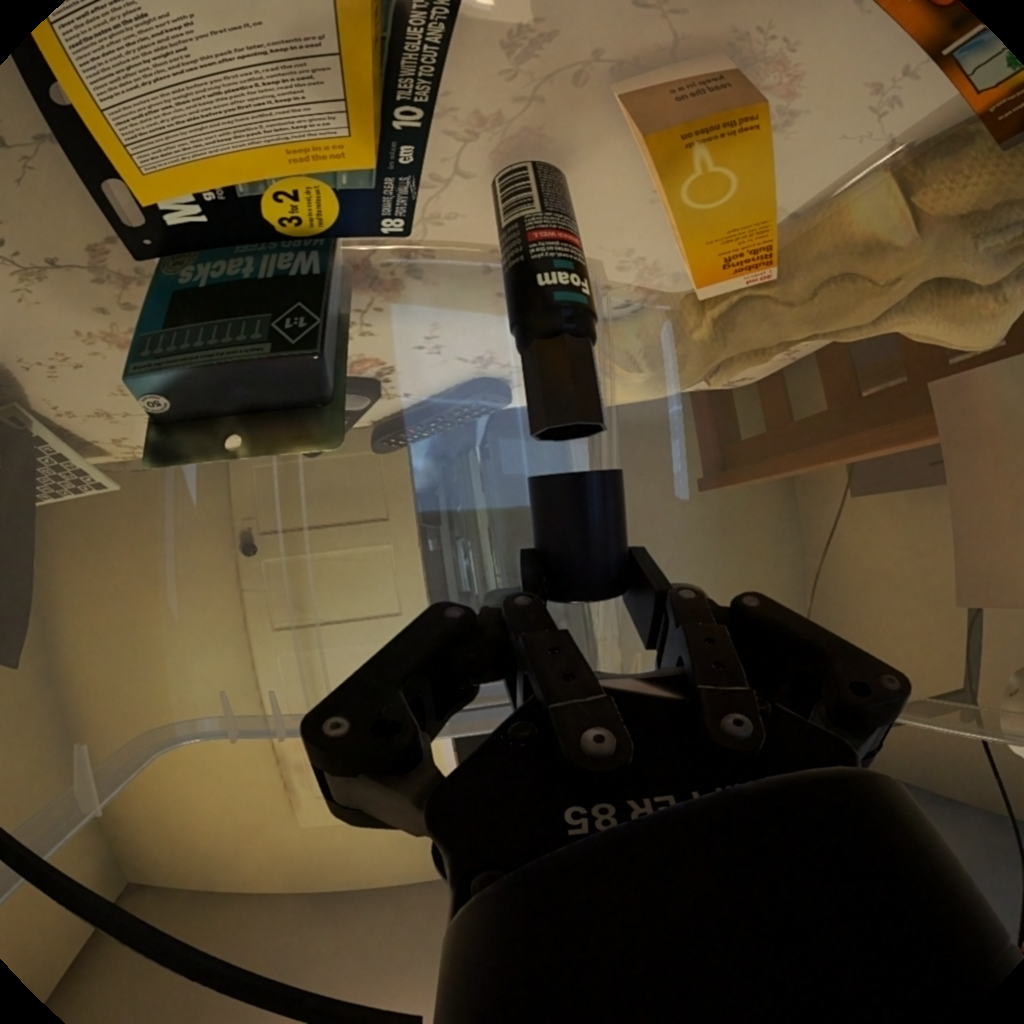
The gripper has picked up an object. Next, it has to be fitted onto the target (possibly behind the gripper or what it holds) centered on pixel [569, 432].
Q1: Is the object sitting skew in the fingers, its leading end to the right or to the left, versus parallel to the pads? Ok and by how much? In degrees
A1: 5° left
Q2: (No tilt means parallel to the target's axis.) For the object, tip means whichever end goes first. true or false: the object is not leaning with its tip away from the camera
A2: true
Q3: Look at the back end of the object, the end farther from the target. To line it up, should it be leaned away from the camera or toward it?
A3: Toward it
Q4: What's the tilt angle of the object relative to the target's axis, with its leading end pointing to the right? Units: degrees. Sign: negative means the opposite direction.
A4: 2
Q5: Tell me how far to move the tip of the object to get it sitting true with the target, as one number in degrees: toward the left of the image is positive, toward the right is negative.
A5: 2°
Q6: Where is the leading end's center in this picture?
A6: (574, 473)
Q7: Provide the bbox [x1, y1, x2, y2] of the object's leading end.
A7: [527, 468, 622, 477]
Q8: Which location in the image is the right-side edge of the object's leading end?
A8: (622, 469)
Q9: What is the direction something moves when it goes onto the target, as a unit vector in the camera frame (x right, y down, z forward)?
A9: [-0.11, -0.99, 0.07]
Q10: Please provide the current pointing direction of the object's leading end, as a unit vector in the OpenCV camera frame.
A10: [-0.09, -1.00, -0.05]
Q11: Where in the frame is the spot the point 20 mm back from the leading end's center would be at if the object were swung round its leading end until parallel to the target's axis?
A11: (581, 528)
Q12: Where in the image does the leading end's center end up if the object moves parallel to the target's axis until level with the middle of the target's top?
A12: (569, 432)
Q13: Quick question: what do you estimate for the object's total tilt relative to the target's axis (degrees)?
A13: 7
